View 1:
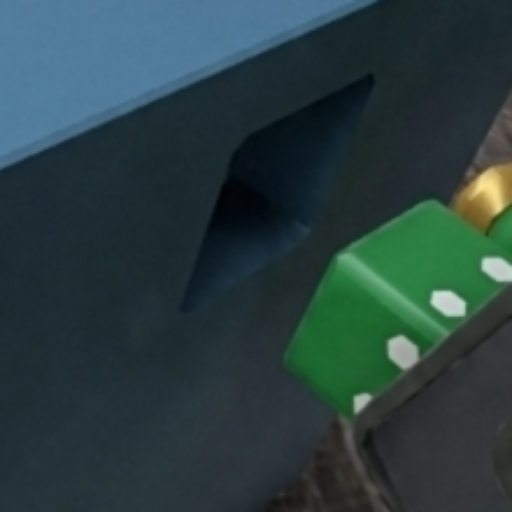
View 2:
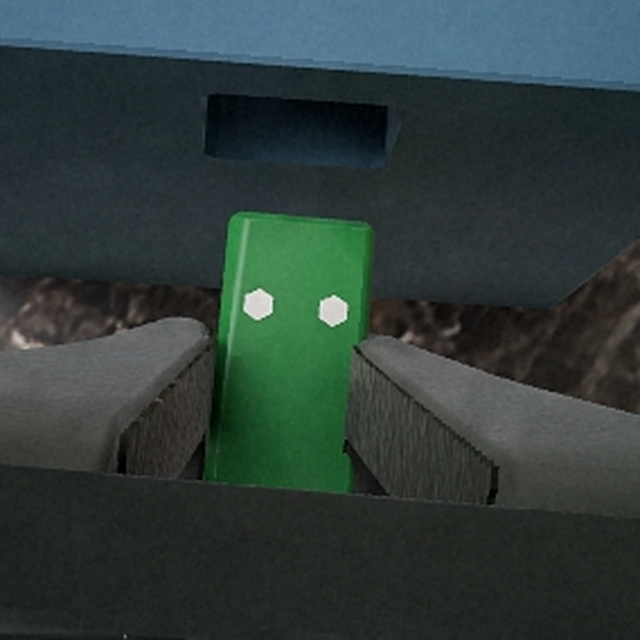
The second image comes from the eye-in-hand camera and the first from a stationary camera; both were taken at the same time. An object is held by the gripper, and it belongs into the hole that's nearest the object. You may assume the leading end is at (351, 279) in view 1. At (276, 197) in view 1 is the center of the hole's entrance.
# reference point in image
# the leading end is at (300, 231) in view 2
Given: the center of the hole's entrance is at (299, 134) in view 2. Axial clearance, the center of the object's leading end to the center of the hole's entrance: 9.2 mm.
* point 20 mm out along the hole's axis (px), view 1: (467, 333)
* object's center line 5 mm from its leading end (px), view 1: (397, 315)
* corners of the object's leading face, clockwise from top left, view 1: (330, 250), (433, 189), (369, 304), (273, 366)
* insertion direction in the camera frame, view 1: [-0.66, -0.62, 0.42]
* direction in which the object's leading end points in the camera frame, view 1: [-0.64, -0.65, 0.41]
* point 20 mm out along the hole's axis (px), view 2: (288, 331)
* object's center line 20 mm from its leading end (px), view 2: (283, 432)
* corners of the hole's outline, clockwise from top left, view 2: (201, 92), (409, 107), (383, 169), (203, 157)
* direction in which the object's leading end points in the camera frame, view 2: [0.08, -0.97, 0.25]
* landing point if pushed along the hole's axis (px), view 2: (305, 144)
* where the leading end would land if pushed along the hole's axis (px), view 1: (270, 221)
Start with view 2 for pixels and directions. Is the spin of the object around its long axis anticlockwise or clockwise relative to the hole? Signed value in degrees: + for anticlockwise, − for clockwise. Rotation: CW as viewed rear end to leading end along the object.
+1
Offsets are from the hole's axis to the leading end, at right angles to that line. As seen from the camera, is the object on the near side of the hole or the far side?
far
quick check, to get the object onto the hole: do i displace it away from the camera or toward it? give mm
toward the camera, 3.1 mm
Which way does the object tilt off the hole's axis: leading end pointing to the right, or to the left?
right
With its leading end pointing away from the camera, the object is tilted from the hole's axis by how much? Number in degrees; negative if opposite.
-2
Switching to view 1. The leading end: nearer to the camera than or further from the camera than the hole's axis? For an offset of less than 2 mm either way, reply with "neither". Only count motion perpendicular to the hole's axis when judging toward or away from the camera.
further
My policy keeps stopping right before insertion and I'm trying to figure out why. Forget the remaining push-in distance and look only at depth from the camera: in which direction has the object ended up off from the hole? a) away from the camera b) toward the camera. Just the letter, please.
a
